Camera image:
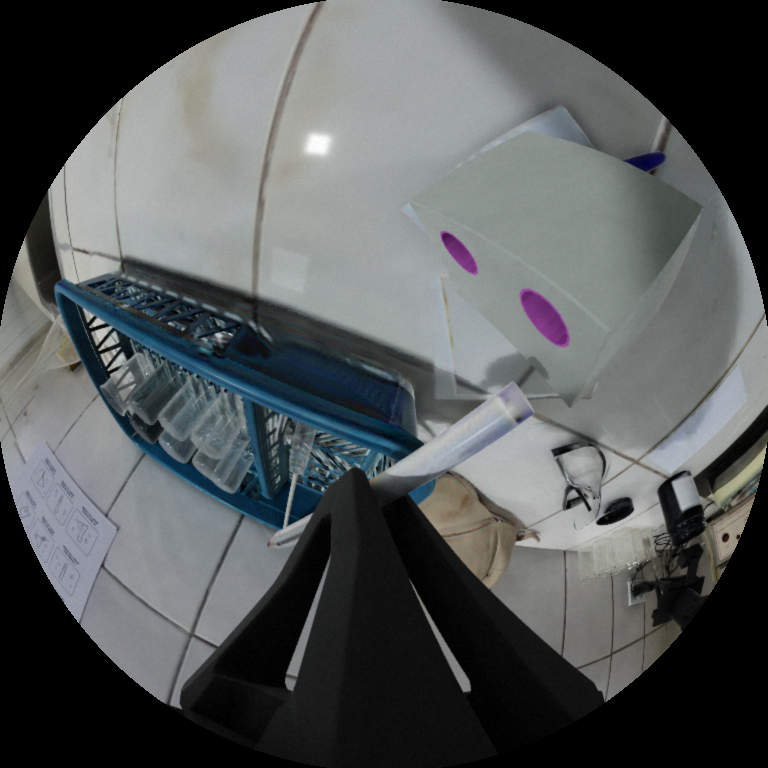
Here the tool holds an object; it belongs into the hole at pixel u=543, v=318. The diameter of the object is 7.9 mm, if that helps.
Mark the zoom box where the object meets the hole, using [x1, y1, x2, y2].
[400, 220, 660, 480]
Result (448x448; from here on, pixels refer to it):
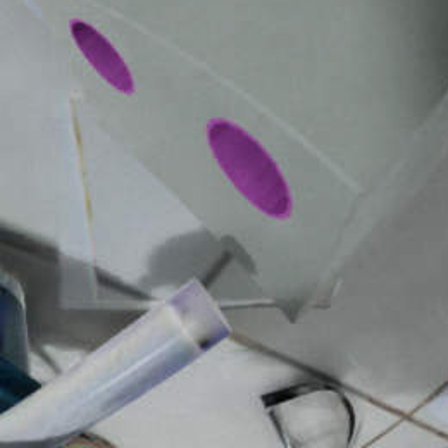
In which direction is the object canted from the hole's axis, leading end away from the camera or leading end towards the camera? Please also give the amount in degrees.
15 degrees towards
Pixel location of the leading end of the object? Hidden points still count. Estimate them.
[213, 304]
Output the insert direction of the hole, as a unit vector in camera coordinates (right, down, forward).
[0.76, -0.62, -0.21]
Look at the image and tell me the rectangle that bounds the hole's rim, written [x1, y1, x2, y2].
[210, 123, 288, 215]
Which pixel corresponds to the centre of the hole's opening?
[248, 169]
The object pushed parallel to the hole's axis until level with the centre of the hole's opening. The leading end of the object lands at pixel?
[285, 240]
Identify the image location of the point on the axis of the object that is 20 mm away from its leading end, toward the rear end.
[83, 396]
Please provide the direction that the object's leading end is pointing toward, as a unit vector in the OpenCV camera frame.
[0.66, -0.60, -0.45]
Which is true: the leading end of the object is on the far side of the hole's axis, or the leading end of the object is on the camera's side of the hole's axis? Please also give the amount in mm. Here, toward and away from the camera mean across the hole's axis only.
4.8 mm to the far side
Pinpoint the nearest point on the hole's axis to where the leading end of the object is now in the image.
[170, 236]
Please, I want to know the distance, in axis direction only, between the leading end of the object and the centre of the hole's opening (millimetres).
12.0
